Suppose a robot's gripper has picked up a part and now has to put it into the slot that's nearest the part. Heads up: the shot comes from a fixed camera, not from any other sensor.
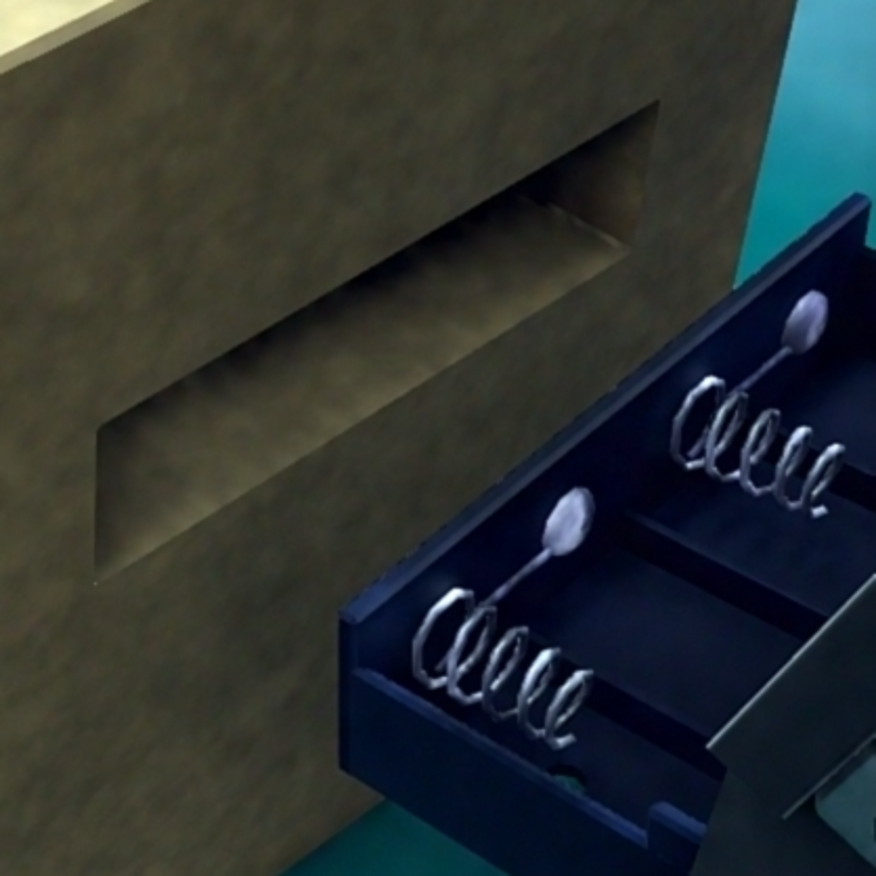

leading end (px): (600, 460)
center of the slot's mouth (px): (389, 331)
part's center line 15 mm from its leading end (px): (782, 549)
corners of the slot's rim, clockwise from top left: (96, 427), (661, 97), (631, 252), (93, 587)
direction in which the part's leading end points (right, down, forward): [-0.65, -0.40, 0.65]
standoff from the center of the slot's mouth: 21.1 mm
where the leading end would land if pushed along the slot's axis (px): (388, 327)
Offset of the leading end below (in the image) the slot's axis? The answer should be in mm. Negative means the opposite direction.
-0.3
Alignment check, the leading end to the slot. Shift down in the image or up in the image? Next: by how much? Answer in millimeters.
0.3 mm down
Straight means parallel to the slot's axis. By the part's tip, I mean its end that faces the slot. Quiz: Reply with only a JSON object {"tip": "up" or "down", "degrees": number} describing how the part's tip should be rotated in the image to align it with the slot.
{"tip": "up", "degrees": 6}
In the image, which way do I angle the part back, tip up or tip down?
Tip up
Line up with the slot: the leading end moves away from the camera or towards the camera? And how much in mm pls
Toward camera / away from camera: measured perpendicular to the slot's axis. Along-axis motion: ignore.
0.4 mm away
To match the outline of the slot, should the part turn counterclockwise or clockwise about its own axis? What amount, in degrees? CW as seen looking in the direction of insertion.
2° clockwise
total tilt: 6°
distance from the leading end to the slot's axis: 0.5 mm
